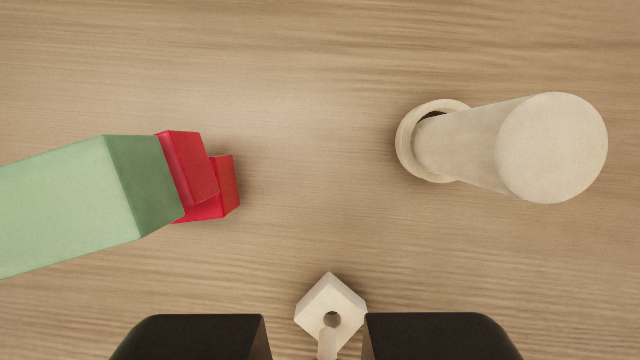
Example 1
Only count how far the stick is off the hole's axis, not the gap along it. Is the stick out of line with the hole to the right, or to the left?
left
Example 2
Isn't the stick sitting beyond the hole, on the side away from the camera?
Yes
